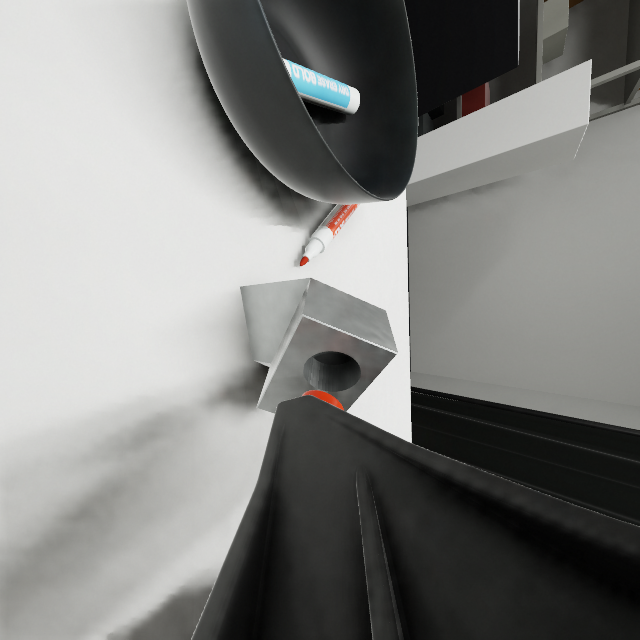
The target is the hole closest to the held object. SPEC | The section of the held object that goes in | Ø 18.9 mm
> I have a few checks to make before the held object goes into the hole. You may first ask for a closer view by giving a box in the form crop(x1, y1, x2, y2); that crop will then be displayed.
crop(250, 320, 380, 450)
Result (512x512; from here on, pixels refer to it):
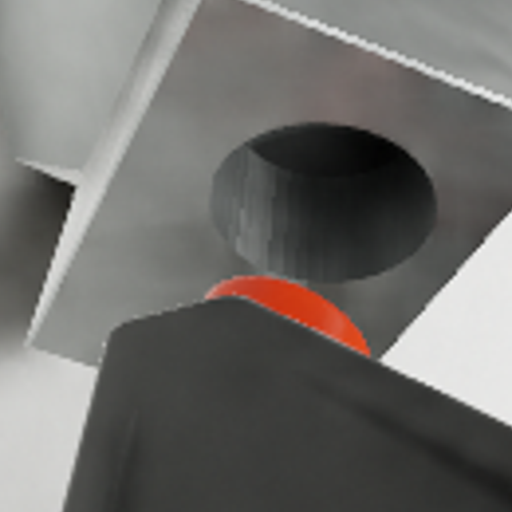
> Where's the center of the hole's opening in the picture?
[321, 208]
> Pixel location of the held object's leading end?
[286, 338]
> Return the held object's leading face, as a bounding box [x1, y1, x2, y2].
[204, 273, 374, 399]
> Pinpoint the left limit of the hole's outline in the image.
[208, 201]
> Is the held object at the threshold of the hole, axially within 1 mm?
no
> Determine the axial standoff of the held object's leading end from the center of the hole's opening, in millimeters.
18 mm
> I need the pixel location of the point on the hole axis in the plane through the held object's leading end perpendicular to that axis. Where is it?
[316, 349]
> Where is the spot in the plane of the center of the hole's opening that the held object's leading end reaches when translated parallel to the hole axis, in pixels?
[296, 198]
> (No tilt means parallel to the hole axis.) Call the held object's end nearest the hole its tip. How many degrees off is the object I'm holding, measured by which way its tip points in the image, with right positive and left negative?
17°
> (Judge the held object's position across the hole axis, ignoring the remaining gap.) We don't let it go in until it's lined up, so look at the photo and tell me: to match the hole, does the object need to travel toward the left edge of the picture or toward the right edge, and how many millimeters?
Toward the right edge, 3 mm
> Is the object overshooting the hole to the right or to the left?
left
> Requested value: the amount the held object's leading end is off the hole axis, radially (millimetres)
3 mm
